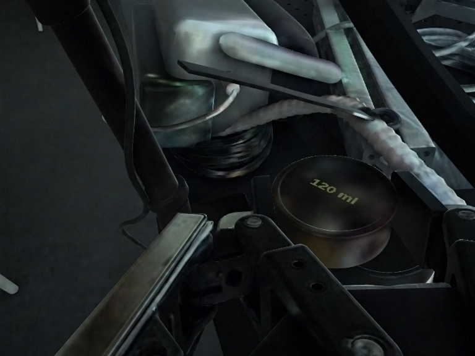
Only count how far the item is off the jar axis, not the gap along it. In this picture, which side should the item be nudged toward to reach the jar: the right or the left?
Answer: It should be nudged toward the right.

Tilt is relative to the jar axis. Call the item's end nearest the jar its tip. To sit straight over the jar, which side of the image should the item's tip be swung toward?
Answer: Right

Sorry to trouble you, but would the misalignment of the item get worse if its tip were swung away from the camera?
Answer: No

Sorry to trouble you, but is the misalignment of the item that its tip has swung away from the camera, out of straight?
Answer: No
